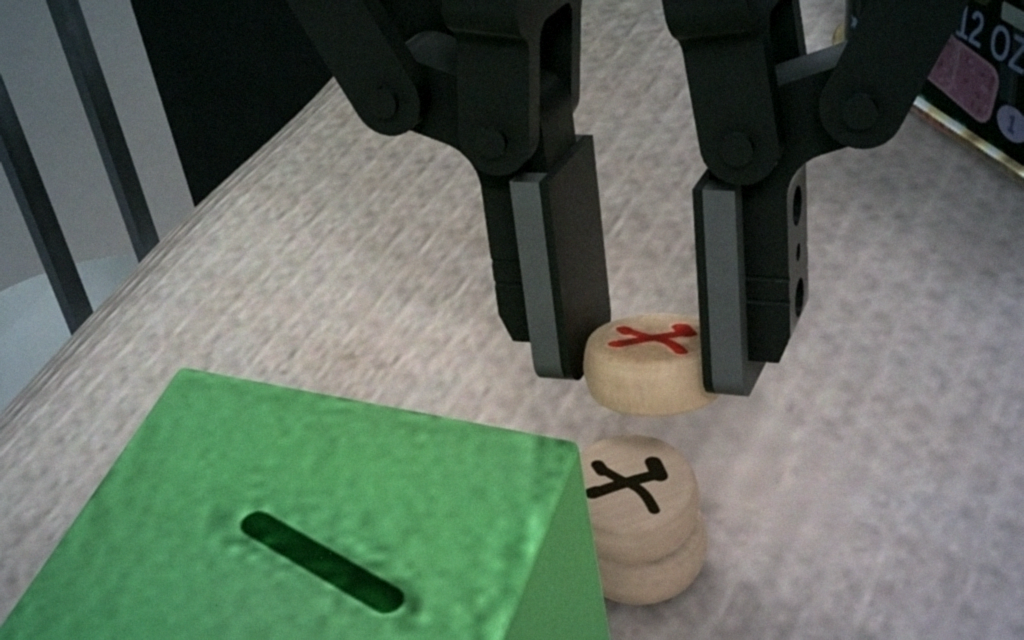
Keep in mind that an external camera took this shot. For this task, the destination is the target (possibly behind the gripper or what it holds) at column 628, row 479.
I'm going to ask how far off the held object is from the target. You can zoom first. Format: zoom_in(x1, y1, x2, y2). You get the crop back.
zoom_in(490, 320, 810, 640)
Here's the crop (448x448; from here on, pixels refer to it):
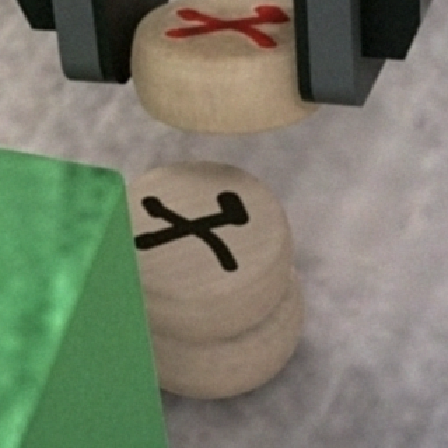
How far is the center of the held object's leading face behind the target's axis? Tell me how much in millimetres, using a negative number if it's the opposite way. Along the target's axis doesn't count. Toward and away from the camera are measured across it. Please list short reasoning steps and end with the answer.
Lower end at [234, 98], target at [193, 222]
Gap along the axis ≈ 16.1 mm
Pushed straight on, it lands at [240, 188]
Its miss has a component of 30.9 px away from the viewer
Scale that way ≈ 5.81 px/mm
Offset = 30.9 / 5.81 = 5.3 mm
=> 5.3
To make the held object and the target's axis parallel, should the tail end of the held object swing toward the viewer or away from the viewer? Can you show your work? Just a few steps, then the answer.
If it were straight, the held object would be seen about 46° from end-on
It's seen about 66° from end-on
Its tail end leans 66 - 46 = 20° away from the viewer, so its lower end points toward the viewer
=> Toward
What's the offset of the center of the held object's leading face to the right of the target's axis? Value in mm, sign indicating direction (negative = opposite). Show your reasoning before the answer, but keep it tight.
Lower end at [234, 98], target at [193, 222]
Gap along the axis ≈ 16.1 mm
Pushed straight on, it lands at [240, 188]
Its miss has a component of 49.5 px to the right
Scale that way ≈ 7.9 px/mm
Offset = 49.5 / 7.9 = 6.3 mm
=> 6.3
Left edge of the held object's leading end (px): [138, 103]
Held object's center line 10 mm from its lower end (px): [230, 23]
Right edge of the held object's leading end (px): [330, 93]
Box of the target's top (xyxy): [101, 156, 287, 293]
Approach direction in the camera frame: [0.11, 0.74, 0.66]
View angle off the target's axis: 42°
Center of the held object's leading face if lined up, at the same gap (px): [185, 133]
